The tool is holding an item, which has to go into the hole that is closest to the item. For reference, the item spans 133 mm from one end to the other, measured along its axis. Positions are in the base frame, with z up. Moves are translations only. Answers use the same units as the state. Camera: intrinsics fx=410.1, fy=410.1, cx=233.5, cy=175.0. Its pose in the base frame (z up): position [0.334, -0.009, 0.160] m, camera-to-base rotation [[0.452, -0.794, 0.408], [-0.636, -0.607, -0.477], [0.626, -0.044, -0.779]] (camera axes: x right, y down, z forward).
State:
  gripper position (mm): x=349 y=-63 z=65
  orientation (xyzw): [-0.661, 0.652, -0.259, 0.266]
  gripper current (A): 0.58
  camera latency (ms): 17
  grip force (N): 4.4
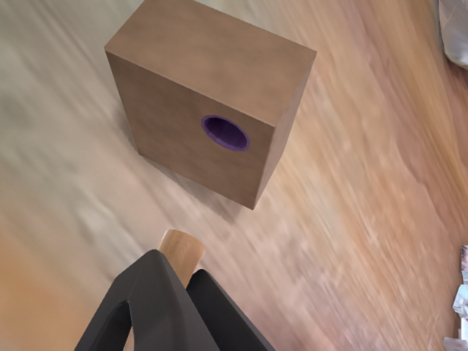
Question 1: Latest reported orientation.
[-0.661, 0.652, -0.259, 0.266]

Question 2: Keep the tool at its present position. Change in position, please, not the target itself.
x=0 y=0 z=0
